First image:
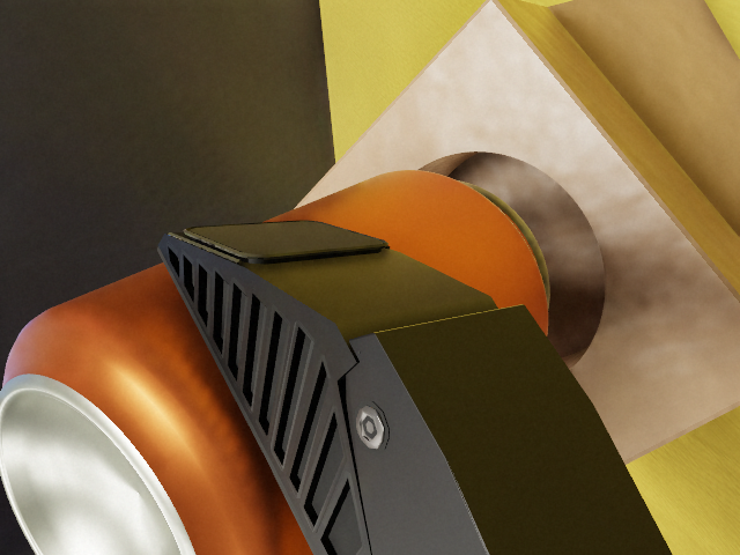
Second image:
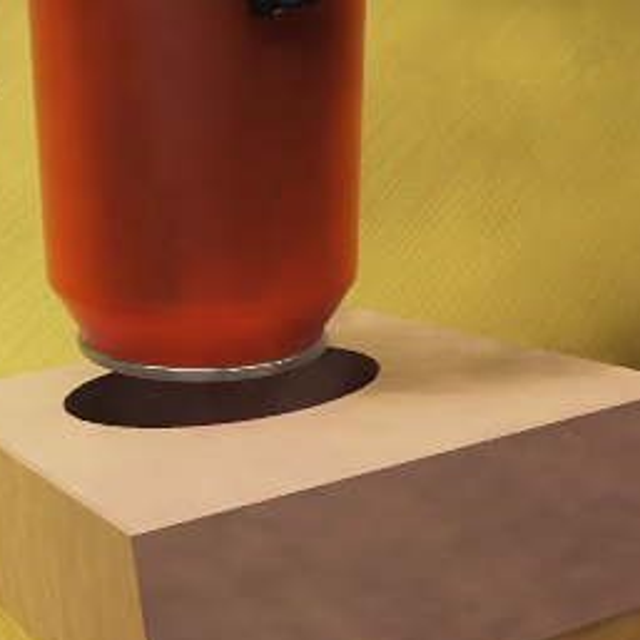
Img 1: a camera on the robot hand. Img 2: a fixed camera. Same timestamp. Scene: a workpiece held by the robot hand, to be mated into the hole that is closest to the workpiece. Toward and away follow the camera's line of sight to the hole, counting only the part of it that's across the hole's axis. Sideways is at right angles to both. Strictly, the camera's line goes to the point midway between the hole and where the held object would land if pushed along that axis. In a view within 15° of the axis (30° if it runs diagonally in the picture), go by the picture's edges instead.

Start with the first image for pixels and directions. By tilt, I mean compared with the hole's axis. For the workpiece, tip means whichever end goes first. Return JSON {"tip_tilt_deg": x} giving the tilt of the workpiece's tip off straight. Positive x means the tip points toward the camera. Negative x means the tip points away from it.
{"tip_tilt_deg": 7}
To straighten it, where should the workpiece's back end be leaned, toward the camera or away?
It should be leaned toward the camera.
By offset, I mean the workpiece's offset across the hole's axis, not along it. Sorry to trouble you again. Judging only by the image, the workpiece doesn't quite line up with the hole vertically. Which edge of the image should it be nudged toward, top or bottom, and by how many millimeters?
Bottom, 3.2 mm
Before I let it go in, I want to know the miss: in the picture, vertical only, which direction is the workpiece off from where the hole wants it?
Up
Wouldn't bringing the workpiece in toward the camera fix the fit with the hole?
Yes
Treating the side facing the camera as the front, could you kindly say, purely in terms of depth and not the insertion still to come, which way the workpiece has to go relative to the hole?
Toward the front
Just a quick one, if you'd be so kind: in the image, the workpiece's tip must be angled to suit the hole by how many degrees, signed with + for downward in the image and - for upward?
+4°
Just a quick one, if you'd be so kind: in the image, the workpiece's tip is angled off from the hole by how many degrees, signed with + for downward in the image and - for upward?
-4°
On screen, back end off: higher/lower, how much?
Lower, 4°
